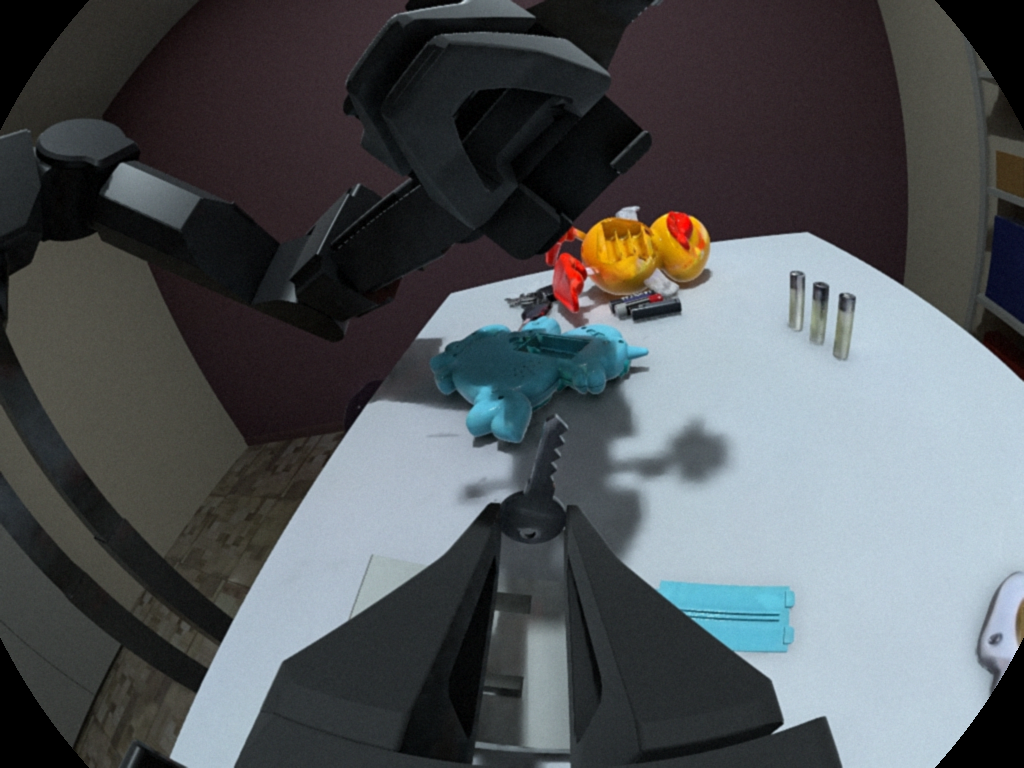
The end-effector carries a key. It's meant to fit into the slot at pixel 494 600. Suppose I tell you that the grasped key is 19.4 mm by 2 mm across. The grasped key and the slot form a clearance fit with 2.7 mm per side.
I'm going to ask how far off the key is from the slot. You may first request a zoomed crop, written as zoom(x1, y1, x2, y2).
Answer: zoom(430, 320, 730, 620)
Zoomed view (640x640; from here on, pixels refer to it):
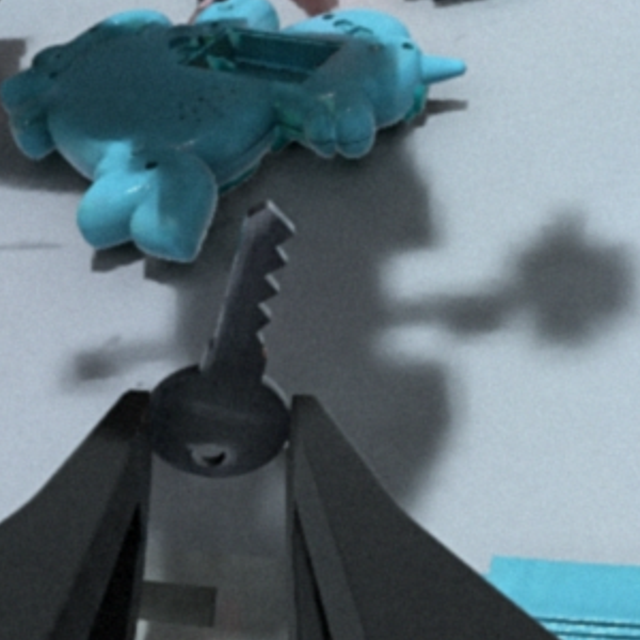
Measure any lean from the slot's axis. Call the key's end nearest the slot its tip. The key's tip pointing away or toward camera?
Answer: toward
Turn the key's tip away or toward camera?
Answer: away
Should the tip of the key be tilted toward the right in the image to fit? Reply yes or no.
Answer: yes
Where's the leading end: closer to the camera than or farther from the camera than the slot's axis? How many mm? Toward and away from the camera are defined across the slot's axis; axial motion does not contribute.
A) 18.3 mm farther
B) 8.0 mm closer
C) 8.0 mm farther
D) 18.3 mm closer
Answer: C
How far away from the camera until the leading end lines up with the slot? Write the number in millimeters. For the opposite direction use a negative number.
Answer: -8.0
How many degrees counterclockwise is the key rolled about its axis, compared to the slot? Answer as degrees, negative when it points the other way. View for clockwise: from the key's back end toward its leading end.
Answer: +2.0
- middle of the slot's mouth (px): [138, 599]
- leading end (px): [203, 471]
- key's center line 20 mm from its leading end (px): [232, 360]
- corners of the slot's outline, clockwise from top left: [66, 569], [217, 587], [213, 627], [58, 608]
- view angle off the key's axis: 46.2°
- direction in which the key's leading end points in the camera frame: [-0.16, 0.91, 0.37]
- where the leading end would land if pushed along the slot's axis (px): [191, 560]
